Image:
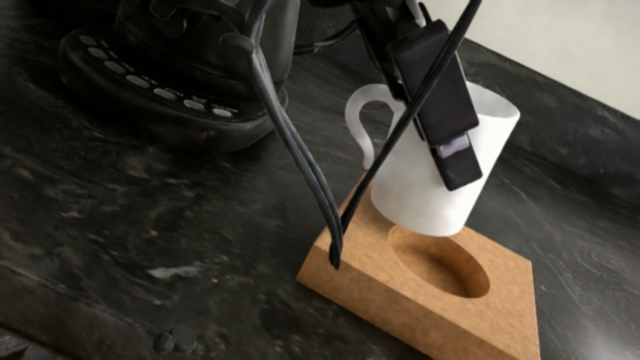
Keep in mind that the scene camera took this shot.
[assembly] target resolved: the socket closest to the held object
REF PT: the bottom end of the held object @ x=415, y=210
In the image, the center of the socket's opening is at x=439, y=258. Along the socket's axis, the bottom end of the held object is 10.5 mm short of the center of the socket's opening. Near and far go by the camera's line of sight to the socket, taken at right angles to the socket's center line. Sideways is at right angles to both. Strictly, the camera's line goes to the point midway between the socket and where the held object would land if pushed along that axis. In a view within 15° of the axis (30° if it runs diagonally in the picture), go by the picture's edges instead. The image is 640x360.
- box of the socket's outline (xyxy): [388, 223, 489, 298]
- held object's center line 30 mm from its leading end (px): x=431, y=171
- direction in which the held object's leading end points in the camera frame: [-0.25, 0.86, 0.44]
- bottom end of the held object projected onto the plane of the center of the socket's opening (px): x=408, y=222

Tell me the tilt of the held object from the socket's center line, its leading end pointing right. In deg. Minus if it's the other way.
+8

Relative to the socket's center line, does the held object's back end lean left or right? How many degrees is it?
left, 8°

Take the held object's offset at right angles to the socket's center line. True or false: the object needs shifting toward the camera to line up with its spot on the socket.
True

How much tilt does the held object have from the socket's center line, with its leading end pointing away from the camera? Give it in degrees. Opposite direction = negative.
+4

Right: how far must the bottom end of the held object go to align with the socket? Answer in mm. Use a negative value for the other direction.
+28.6

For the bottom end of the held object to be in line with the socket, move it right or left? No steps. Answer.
right
